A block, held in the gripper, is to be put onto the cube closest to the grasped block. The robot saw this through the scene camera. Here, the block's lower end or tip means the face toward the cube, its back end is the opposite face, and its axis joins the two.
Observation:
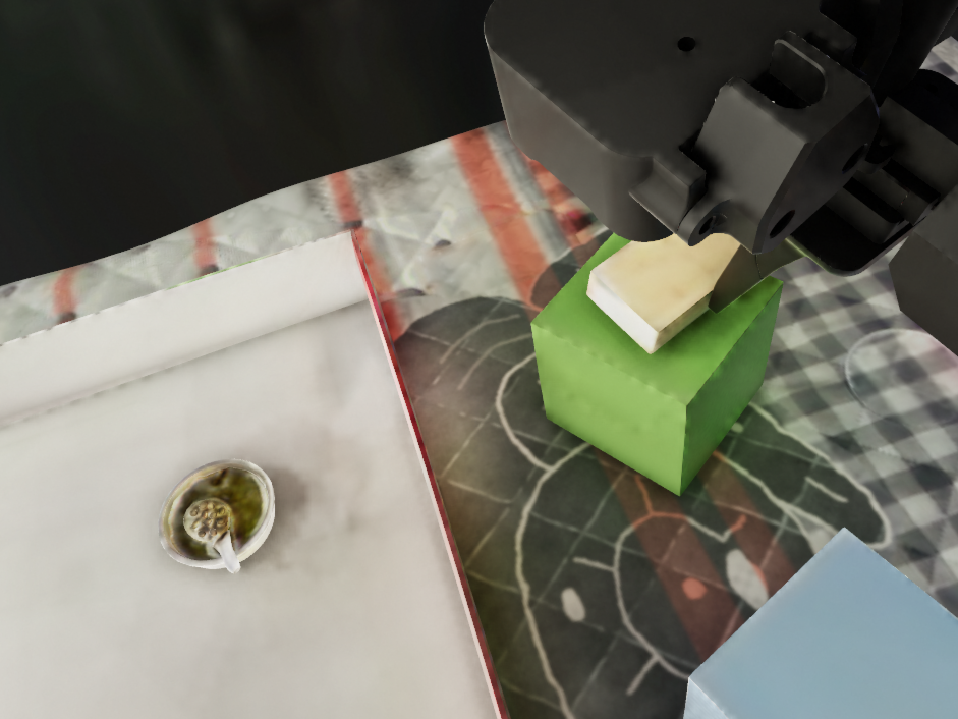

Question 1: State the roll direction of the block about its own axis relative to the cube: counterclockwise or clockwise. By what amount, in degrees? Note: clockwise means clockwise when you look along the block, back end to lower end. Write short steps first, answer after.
Across its lower end, its midline runs from (650,246) to (716,304)
Matched to the cube, that would run from (645,251) to (721,299)
So it's rolled about 11° clockwise
=> 11° clockwise

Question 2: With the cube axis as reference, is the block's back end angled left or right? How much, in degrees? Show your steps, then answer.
Lower end at (683,274)
10 mm back along its center line: (689,256)
If it were straight, that would be at (684,254)
The difference has a component of 5.3 px right
At about 3.19 px/mm, that's 5.3 / 3.19 = 1.7 mm
Its back end leans asin(1.7 / 10) = 10° that way, so its lower end points left
=> 10° right

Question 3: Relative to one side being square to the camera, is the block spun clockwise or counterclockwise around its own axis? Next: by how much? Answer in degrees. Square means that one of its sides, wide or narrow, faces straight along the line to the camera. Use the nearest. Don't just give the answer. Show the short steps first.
Across its lower end, its midline runs from (650,246) to (716,304)
Square to the camera, that would run from (639,260) to (727,289)
So it's rolled about 28° clockwise
=> 28° clockwise

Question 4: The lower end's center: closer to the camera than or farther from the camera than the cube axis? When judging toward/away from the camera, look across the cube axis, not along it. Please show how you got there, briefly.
Lower end at (683,274), cube at (656,301)
Gap along the axis ≈ 5.9 mm
Pushed straight on, it lands at (682,286)
Its miss has a component of 15.2 px farther from the camera
Scale that way ≈ 2.3 px/mm
Offset = 15.2 / 2.3 = 6.6 mm
=> Farther

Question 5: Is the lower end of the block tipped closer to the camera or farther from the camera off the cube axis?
Farther
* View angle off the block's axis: 37°
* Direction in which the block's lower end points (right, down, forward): [-0.03, 0.49, 0.87]
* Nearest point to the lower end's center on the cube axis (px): (656,289)
